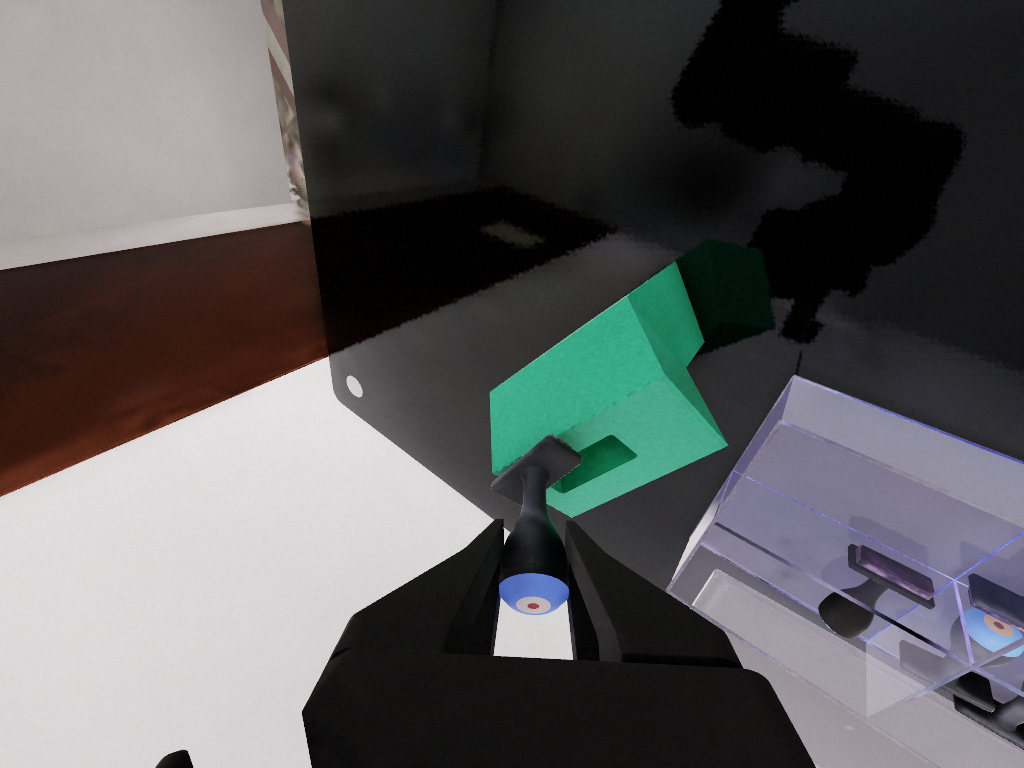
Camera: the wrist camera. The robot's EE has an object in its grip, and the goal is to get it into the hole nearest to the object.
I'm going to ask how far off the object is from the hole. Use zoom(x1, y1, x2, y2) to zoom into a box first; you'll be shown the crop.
zoom(300, 310, 650, 660)
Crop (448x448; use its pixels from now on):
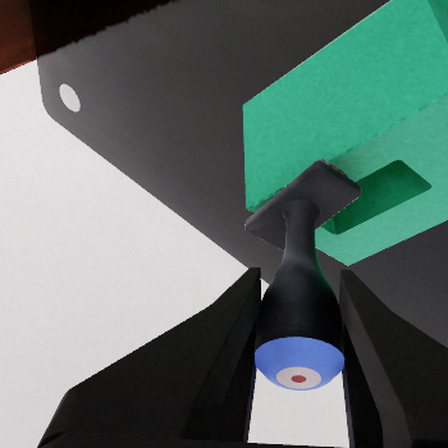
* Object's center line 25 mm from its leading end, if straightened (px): (309, 262)
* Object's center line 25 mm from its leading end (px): (300, 255)
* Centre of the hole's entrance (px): (364, 200)
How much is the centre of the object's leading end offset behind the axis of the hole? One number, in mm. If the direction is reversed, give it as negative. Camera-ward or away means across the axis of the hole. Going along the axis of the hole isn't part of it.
-16
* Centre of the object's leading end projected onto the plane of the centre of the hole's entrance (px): (299, 183)
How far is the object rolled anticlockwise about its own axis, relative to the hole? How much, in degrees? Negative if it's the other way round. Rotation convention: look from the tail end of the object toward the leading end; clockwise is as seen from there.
11
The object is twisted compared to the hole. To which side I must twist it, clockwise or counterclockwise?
Clockwise
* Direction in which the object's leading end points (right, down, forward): [0.06, -0.59, 0.80]
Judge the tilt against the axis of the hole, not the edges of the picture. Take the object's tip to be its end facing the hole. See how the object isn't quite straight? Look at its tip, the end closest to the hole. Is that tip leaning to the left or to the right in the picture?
Right
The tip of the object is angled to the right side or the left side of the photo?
It is angled to the right side.
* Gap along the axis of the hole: 4 mm
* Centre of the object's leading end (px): (301, 192)
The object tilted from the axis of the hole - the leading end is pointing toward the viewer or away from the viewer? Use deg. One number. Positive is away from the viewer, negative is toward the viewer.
9
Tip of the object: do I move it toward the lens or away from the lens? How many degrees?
Toward the lens, 9°
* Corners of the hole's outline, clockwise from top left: (298, 213), (399, 158), (434, 187), (335, 235)
